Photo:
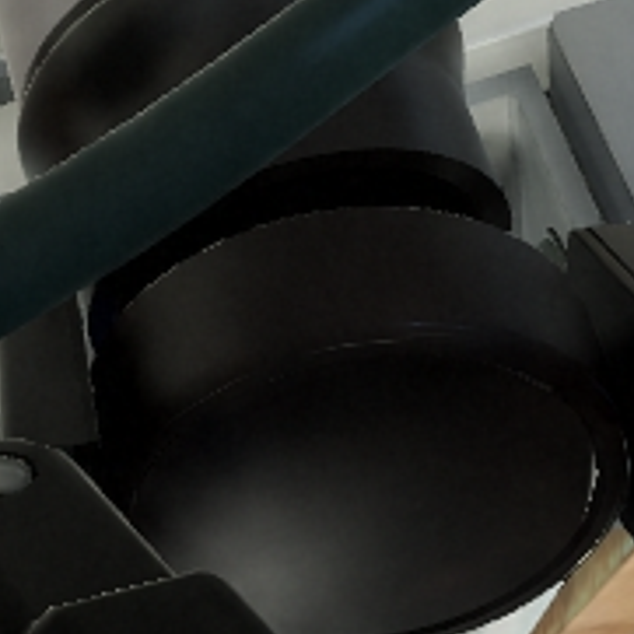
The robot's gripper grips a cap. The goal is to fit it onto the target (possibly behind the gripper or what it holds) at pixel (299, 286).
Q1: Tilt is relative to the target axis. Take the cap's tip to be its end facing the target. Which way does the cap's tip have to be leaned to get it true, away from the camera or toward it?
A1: Toward
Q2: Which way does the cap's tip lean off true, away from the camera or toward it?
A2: Away
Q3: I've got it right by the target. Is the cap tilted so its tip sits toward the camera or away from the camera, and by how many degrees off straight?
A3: Tip away from the camera, 14°
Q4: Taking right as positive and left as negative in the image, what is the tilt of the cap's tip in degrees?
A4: 5°
